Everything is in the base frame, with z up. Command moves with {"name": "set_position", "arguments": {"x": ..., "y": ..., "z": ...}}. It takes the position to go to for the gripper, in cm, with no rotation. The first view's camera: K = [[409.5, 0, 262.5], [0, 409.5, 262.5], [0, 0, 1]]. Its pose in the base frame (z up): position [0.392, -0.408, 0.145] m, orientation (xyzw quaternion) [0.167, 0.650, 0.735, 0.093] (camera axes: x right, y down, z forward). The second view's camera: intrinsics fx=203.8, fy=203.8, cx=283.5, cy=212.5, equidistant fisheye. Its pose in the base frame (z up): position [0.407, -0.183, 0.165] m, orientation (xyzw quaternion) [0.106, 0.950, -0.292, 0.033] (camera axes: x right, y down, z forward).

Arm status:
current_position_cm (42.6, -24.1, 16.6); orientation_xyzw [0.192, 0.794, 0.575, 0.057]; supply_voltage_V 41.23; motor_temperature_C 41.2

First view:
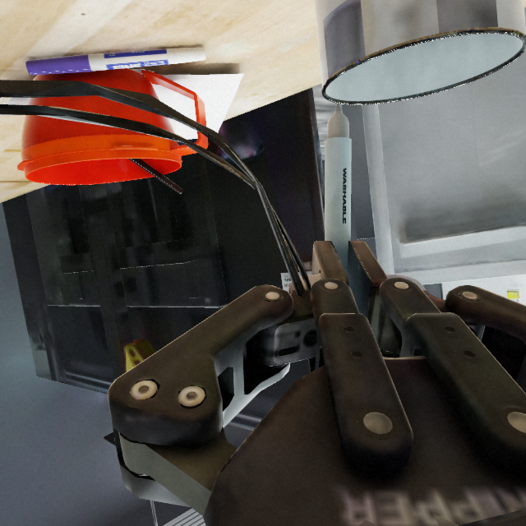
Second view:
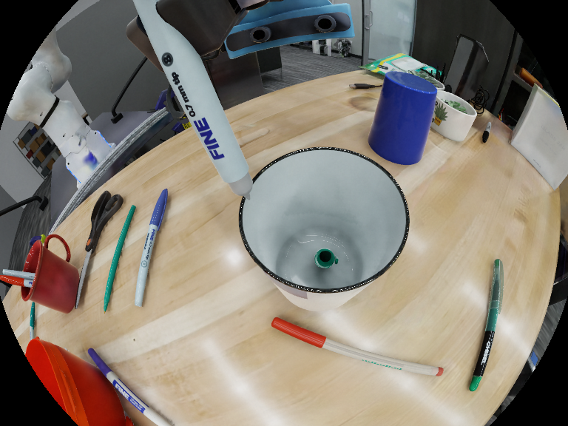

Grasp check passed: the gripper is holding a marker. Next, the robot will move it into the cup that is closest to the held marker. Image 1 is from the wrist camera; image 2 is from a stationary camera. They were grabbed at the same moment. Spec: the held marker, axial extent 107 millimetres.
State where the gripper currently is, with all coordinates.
(42.6, -24.1, 16.6)
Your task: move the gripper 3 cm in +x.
{"name": "set_position", "arguments": {"x": 45.6, "y": -24.1, "z": 16.6}}
